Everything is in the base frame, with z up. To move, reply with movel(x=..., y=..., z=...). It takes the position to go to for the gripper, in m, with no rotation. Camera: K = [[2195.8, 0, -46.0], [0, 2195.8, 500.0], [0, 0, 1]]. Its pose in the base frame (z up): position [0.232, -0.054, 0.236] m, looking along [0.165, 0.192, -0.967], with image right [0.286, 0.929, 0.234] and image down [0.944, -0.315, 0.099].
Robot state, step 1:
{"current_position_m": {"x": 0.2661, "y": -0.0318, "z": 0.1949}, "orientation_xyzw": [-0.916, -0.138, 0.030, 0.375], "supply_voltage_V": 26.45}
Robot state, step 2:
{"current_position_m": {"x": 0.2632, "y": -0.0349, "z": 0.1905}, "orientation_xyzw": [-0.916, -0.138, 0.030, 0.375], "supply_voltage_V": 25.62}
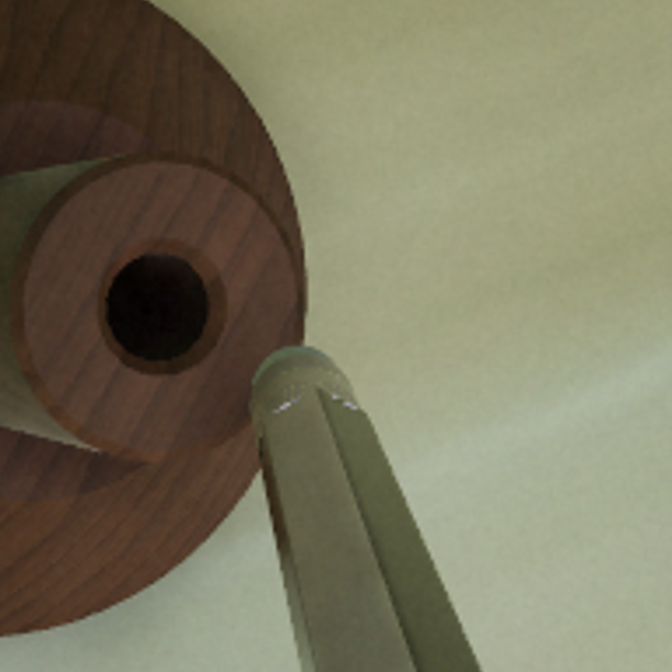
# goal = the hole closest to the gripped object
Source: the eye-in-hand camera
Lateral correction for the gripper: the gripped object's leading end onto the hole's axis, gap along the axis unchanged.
movel(x=0.2569, y=-0.0364, z=0.1905)
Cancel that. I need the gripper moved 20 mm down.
movel(x=0.2632, y=-0.0349, z=0.1705)
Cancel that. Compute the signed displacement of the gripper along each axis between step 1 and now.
{"x": -0.0029, "y": -0.0031, "z": -0.0044}
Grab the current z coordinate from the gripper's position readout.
0.1905
